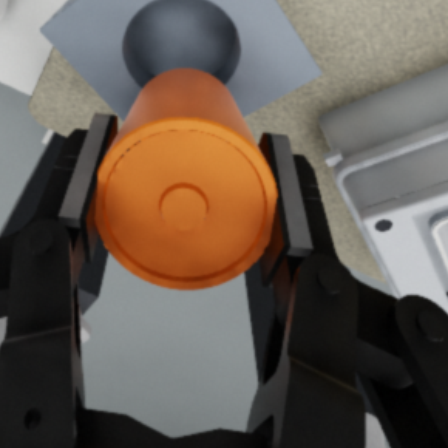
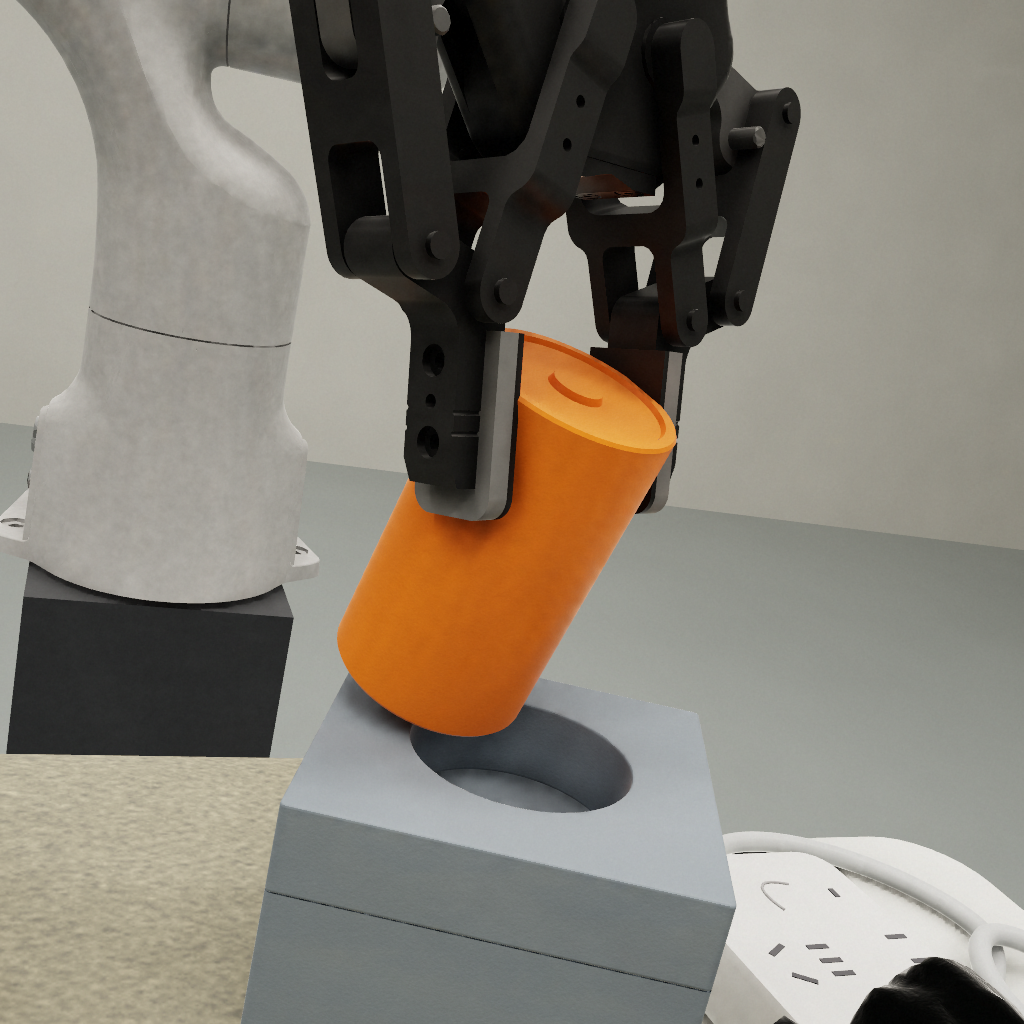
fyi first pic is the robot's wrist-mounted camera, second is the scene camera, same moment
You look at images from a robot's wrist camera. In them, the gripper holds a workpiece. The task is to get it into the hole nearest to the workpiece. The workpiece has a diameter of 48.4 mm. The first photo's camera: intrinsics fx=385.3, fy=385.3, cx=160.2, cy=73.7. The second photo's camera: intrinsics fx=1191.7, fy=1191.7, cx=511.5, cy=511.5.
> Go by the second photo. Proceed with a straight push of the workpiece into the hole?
No. Swing the workpiece's rear end 14 degrees to the left and 11 degrees further from the camera, pivoting on its leading end. Move the workpiece 2.56 cm to the right and 1.62 cm nearer to the camera. Then guide it straight in.
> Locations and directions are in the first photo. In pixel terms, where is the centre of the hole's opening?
(180, 52)
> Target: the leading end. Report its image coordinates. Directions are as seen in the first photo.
(184, 119)
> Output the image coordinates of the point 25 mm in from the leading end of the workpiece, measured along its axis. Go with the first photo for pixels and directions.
(184, 137)
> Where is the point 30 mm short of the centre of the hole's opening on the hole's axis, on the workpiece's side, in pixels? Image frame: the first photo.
(178, 84)
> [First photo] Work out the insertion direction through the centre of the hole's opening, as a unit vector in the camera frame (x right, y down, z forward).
[0.07, -0.46, 0.88]
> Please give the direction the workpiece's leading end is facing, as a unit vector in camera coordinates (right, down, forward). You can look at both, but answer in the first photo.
[0.06, -0.17, 0.98]
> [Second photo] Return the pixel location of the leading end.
(430, 666)
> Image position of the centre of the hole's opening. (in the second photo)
(522, 750)
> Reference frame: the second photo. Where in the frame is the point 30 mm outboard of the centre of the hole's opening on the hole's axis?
(550, 631)
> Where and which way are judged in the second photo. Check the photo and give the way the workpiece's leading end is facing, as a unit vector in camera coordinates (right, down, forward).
[-0.42, 0.80, 0.43]
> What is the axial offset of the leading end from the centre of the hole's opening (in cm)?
0.86
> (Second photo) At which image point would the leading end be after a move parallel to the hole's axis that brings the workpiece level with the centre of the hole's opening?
(423, 698)
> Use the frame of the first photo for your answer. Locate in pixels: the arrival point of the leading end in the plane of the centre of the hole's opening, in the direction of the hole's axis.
(185, 109)
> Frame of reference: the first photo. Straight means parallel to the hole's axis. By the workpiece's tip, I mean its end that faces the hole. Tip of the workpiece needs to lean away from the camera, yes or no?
No
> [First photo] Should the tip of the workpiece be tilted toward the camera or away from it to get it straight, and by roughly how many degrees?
Toward the camera, 18°
